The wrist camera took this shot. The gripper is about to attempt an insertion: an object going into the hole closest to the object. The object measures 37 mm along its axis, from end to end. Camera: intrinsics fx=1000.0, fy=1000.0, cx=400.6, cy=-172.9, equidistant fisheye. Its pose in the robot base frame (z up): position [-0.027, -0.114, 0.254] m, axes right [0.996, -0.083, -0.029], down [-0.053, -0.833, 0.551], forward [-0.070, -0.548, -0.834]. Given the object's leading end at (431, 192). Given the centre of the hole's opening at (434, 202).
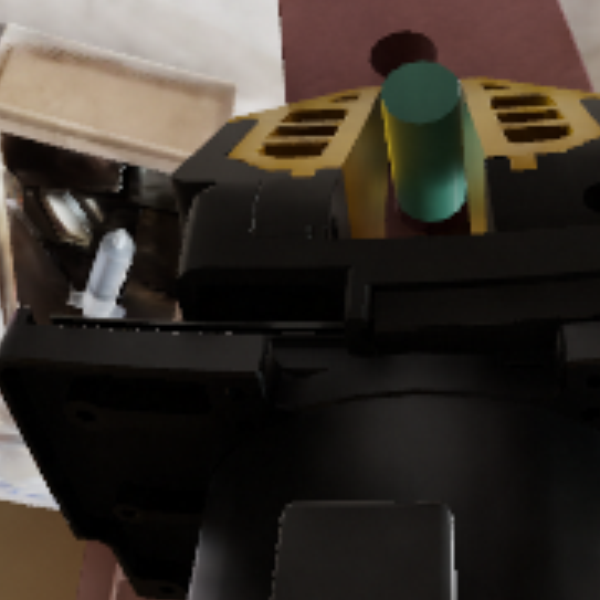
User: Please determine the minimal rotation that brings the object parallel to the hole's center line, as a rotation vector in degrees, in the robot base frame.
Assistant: [-4, 0, 1]

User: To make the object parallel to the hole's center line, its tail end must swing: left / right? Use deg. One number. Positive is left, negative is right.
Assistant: 0

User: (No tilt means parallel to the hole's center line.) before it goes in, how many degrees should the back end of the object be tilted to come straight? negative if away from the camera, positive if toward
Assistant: -4°

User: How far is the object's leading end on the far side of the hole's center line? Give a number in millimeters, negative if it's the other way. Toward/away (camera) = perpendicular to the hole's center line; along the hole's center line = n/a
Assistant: -0.3

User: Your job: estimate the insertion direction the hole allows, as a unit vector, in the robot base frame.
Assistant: [0.00, -1.00, 0.00]

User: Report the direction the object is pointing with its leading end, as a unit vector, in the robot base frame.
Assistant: [-0.01, -1.00, -0.07]
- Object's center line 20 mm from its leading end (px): (426, 141)
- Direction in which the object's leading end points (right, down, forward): [0.07, 0.79, 0.61]
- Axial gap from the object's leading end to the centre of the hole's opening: 4.2 mm
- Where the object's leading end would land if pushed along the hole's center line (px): (432, 203)
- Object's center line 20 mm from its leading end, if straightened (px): (425, 135)
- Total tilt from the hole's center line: 4°
